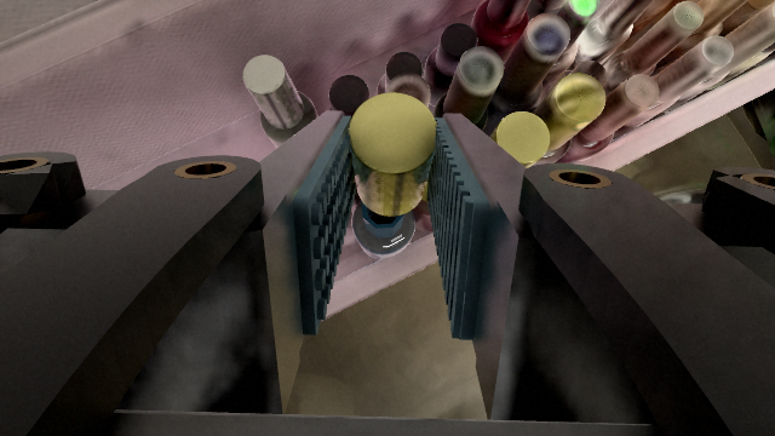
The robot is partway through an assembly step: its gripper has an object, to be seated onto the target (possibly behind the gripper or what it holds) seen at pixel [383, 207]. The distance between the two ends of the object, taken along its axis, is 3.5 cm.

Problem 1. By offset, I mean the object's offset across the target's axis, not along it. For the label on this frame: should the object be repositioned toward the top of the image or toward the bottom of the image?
Bottom
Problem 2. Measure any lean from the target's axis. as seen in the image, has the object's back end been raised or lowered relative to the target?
it's been raised.
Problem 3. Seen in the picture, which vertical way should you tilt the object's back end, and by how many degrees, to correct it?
Down, 6°
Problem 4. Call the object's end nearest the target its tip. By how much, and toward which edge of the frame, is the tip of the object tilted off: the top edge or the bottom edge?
6° toward the bottom edge
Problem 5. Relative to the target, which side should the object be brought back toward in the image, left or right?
Left
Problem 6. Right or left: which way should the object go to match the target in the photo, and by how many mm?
Left, 3 mm
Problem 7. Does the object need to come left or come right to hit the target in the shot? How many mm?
Left, 3 mm
